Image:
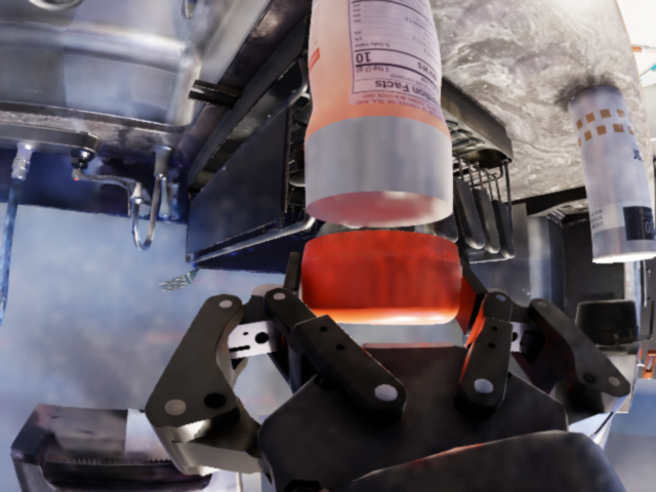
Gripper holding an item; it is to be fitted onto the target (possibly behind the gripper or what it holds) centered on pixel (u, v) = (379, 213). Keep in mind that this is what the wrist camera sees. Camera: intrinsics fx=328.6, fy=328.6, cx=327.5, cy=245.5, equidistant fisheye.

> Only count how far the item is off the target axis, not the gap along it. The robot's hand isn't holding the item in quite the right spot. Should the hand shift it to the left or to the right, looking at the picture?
It should shift it to the left.
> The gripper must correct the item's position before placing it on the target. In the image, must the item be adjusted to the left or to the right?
To the left
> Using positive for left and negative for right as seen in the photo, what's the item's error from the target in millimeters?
-0.9 mm
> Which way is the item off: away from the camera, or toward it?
away
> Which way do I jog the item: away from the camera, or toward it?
toward
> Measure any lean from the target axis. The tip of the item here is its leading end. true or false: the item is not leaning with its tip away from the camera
false
